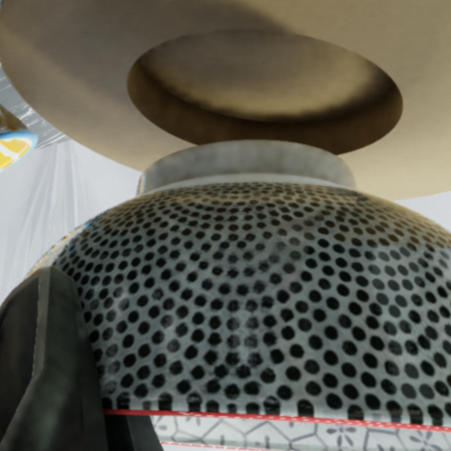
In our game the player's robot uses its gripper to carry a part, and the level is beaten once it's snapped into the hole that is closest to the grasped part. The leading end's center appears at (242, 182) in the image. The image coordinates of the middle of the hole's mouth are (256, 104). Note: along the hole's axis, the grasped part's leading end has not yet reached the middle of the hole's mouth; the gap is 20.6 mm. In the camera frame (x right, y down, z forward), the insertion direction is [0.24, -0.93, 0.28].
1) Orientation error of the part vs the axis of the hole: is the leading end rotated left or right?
left

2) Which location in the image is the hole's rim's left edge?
(127, 88)

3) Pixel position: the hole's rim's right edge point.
(398, 121)

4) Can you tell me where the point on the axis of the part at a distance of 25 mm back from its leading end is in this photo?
(244, 286)

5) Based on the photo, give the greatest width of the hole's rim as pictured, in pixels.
276 px

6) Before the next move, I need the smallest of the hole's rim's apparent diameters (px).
128 px

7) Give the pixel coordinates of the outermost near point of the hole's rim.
(269, 30)

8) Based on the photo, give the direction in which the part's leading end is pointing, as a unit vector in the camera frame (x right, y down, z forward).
[0.07, -0.94, 0.34]

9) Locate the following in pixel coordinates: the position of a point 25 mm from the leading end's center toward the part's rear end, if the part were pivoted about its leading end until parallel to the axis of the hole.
(224, 284)

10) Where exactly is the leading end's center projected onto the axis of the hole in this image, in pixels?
(242, 182)

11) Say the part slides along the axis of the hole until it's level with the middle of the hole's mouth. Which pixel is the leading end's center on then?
(255, 104)

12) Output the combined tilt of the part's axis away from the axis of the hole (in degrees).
10°
